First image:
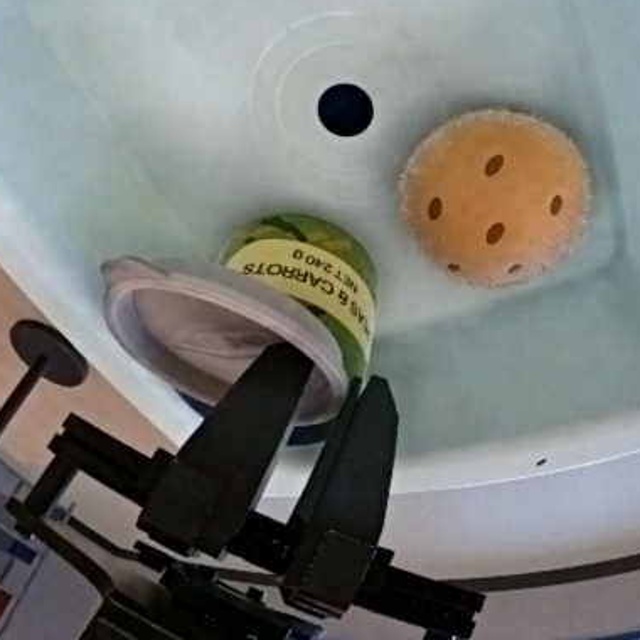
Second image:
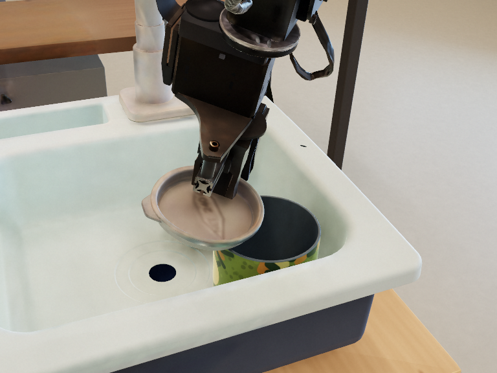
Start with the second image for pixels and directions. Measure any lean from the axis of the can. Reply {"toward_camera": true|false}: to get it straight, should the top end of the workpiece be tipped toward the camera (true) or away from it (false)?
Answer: {"toward_camera": false}

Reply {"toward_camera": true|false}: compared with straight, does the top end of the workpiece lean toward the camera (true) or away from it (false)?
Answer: {"toward_camera": true}

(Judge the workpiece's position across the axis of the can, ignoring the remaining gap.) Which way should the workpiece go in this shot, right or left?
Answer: It should go right.

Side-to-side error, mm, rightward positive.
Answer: -36 mm

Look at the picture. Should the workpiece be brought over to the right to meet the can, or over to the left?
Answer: right

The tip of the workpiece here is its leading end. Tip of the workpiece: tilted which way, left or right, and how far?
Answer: 10.9° to the left
